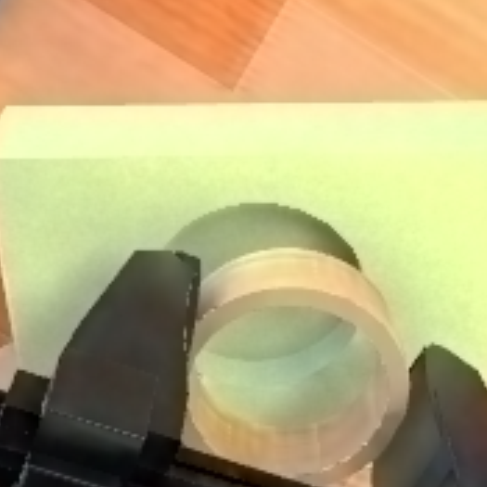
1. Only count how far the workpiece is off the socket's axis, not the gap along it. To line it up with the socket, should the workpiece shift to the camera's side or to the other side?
the camera's side

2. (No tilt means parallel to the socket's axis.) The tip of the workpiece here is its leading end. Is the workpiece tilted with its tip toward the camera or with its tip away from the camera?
It's tilted 5.8° with its tip away from the camera.

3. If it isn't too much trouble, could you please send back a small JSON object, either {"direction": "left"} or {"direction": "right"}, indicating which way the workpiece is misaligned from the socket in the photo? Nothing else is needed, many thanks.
{"direction": "right"}

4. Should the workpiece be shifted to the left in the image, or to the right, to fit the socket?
It should be shifted to the left.

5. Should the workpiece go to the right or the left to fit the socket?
It should go to the left.
